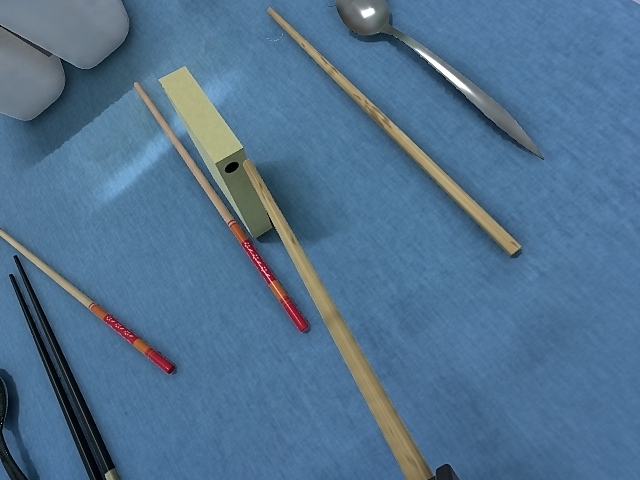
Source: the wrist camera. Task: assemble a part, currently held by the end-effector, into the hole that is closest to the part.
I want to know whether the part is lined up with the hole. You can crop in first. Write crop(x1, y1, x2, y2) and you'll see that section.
crop(190, 90, 300, 200)
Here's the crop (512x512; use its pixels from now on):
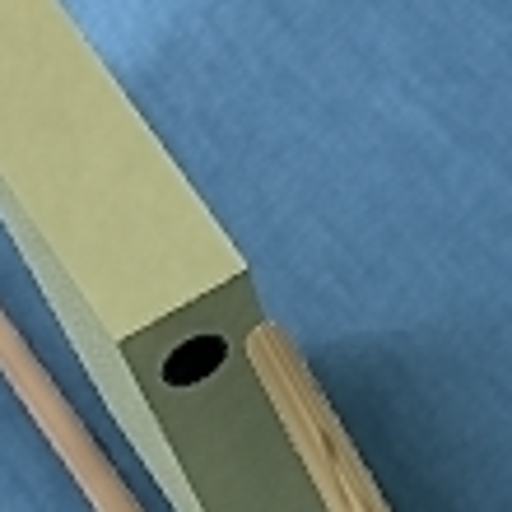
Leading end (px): [263, 336]
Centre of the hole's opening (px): [194, 360]
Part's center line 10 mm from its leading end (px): [307, 415]
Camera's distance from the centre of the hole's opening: 17.6 cm
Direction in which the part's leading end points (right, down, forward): [-0.46, -0.77, 0.44]
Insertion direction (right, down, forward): [-0.56, -0.77, 0.31]
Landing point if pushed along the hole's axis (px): [220, 275]
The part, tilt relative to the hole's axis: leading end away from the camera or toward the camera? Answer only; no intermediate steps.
Away
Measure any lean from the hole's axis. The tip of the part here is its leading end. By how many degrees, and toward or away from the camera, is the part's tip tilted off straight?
8 degrees, away from the camera.
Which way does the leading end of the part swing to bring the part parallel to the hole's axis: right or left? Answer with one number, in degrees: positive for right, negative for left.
-5
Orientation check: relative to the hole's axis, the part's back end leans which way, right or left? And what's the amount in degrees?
5° left
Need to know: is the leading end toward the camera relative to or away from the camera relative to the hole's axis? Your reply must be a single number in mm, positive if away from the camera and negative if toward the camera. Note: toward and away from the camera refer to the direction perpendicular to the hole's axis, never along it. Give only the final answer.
-8.8
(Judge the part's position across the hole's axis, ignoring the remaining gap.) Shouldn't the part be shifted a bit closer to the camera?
No
